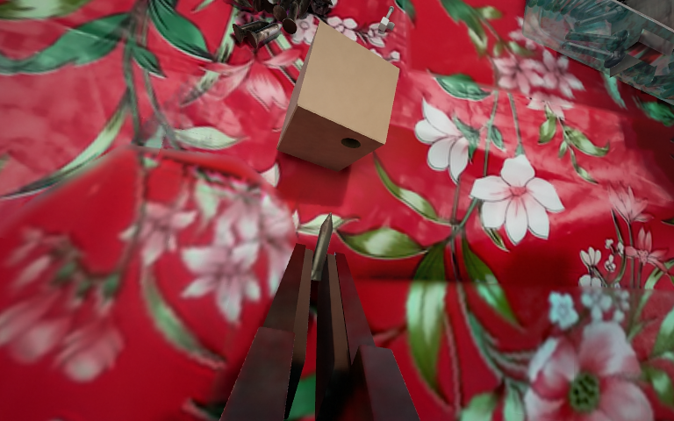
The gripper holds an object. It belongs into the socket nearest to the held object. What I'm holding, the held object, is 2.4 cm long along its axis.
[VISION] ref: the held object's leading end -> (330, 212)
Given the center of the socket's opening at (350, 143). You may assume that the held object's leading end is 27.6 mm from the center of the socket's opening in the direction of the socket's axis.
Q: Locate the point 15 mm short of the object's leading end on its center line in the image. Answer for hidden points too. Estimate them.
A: (320, 252)
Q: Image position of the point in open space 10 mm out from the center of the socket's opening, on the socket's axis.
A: (345, 167)
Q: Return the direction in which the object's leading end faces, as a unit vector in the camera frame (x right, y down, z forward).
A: [0.25, -0.97, -0.05]
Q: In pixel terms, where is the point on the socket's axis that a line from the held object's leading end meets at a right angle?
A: (335, 213)
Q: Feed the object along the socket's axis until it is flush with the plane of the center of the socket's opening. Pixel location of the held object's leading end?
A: (346, 142)
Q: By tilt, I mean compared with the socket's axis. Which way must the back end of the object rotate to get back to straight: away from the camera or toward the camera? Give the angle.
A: Toward the camera, 13°
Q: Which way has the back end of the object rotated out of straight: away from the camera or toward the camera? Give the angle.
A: Away from the camera, 13°
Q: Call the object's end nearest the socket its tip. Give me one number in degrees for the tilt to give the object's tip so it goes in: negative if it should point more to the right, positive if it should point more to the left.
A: +2°
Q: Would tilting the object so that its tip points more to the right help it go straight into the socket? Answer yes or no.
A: no
